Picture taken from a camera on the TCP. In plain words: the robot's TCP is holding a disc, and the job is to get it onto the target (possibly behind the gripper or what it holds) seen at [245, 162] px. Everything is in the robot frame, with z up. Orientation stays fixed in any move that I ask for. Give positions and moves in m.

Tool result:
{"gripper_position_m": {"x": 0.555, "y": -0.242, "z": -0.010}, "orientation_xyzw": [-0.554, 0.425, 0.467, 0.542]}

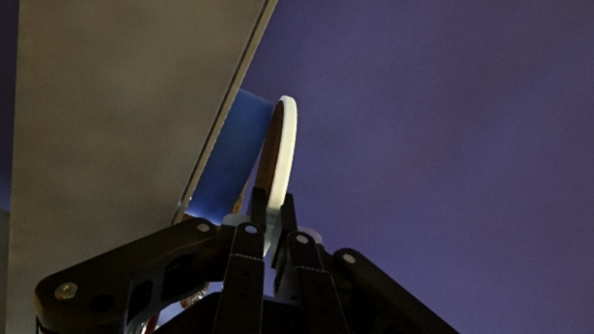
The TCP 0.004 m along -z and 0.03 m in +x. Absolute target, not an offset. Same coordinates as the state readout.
{"x": 0.585, "y": -0.242, "z": -0.014}
